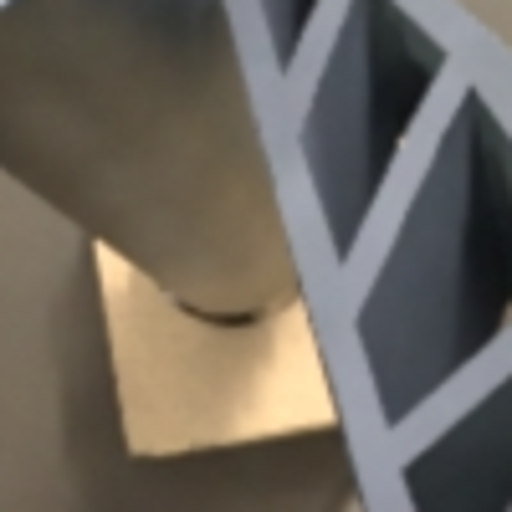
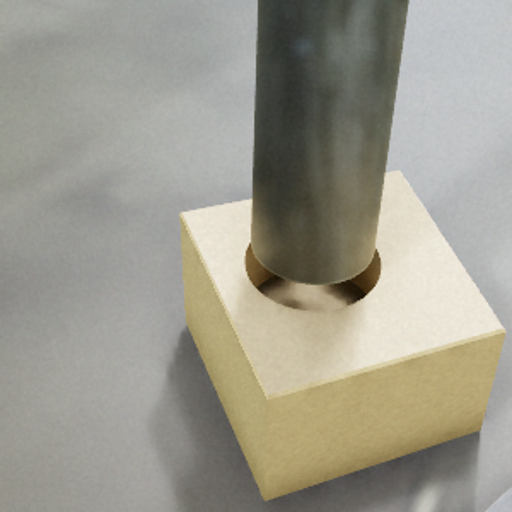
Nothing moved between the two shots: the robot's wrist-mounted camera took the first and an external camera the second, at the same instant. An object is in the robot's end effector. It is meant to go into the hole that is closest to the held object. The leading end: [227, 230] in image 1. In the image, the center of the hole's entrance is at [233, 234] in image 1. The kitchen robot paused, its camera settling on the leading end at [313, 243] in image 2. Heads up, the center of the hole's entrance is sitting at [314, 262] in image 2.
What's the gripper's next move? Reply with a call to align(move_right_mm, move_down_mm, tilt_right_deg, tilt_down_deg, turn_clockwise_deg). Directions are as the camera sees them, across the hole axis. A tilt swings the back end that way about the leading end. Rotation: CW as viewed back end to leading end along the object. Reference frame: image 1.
align(0.3, 0.1, -1, 1, 0)
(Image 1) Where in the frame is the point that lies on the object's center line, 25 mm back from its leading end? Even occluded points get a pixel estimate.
[205, 203]
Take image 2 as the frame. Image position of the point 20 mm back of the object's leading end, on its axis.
[320, 155]
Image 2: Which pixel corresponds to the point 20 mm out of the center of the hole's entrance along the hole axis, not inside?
[319, 179]
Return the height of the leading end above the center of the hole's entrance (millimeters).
4.6
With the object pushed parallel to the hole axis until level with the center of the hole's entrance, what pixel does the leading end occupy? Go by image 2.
[312, 261]
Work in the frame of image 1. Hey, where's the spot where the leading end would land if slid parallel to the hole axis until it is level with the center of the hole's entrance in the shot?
[231, 234]
